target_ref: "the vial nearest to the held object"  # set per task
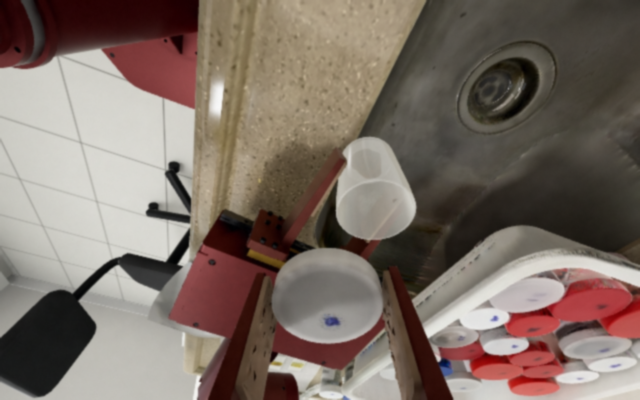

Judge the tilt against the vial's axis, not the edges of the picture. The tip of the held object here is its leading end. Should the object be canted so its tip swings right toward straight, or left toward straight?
Right
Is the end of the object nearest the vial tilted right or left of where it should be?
left
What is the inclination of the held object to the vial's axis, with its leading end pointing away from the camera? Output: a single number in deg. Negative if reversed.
+12
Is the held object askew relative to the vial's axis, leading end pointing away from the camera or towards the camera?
Away
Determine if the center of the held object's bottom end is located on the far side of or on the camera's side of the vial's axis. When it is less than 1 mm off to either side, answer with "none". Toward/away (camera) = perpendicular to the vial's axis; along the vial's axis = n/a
Far side
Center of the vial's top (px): (375, 213)
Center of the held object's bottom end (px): (327, 290)
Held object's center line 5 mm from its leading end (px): (327, 299)
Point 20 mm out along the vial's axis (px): (379, 242)
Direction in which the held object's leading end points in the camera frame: [0.02, -0.43, 0.90]
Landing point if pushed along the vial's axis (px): (330, 226)
